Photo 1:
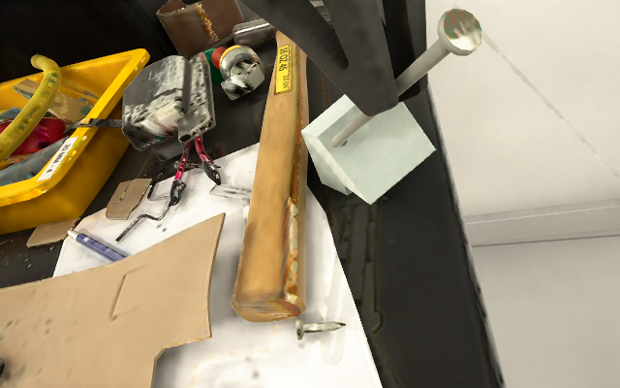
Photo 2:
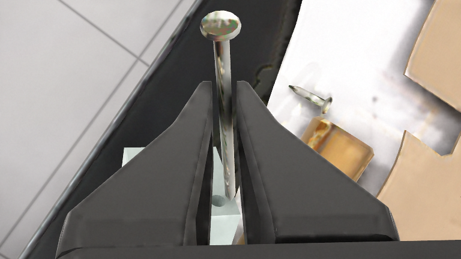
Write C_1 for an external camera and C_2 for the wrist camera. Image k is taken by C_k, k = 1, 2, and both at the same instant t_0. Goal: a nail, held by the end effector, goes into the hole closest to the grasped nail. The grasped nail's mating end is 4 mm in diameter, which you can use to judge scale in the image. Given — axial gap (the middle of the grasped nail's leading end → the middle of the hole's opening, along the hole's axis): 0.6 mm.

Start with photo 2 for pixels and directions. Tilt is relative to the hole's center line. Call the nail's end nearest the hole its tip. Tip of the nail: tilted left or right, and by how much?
Right by 10°

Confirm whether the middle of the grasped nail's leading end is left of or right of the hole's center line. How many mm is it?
Right, 4.5 mm

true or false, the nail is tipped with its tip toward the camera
false

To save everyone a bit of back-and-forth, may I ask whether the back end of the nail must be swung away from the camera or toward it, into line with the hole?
Away

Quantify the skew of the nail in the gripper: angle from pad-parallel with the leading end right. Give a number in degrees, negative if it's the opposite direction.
+2

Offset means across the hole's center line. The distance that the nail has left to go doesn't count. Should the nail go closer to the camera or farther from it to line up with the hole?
Closer

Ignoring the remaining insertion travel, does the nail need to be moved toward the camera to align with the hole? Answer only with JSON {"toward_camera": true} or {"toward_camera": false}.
{"toward_camera": true}
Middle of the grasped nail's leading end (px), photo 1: [331, 146]
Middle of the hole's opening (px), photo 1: [340, 139]
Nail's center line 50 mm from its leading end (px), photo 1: [382, 101]
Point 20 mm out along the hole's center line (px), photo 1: [353, 143]
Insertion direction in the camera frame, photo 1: [-0.16, -0.21, 0.96]
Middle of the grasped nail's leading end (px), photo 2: [230, 199]
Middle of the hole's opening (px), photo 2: [217, 200]
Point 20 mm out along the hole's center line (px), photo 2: [228, 161]
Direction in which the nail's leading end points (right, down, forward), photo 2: [0.03, 0.60, 0.80]
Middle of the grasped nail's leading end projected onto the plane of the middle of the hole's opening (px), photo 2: [230, 201]
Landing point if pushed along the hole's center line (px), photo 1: [331, 146]

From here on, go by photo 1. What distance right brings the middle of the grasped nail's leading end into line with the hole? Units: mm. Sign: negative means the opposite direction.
+4.0

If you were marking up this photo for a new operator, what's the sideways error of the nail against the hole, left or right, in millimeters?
Left, 4.0 mm
